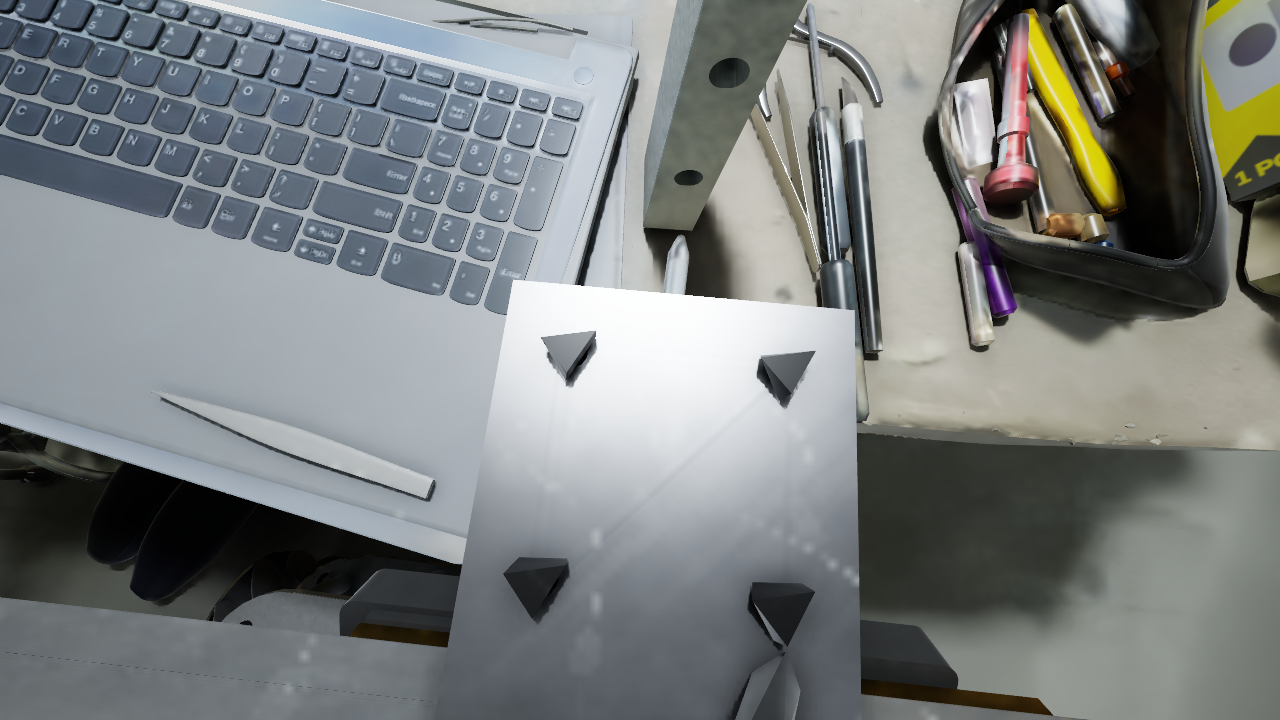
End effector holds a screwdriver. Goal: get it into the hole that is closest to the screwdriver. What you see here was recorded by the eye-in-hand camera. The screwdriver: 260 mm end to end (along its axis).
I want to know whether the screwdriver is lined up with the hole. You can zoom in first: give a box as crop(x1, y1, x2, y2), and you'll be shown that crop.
crop(550, 120, 770, 340)
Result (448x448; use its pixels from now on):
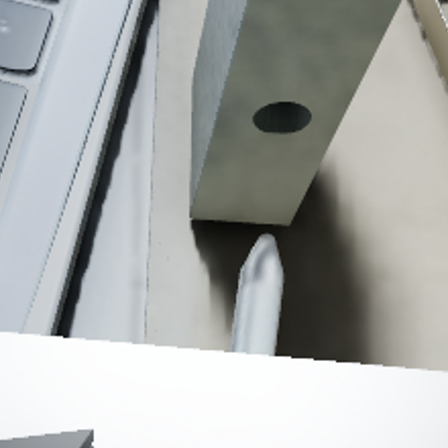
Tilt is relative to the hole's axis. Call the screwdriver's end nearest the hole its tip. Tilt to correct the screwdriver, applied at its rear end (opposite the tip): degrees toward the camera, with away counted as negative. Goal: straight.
-15°
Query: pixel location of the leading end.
[267, 234]
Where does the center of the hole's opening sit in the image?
[282, 118]
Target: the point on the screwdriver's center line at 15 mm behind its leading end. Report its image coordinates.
[258, 303]
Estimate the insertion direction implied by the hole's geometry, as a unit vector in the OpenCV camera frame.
[0.02, -0.98, 0.17]
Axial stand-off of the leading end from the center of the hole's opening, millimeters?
23.0 mm
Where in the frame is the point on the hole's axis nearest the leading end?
[281, 235]
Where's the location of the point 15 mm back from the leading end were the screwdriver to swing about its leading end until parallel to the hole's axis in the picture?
[266, 313]
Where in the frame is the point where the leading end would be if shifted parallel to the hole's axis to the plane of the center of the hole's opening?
[267, 118]
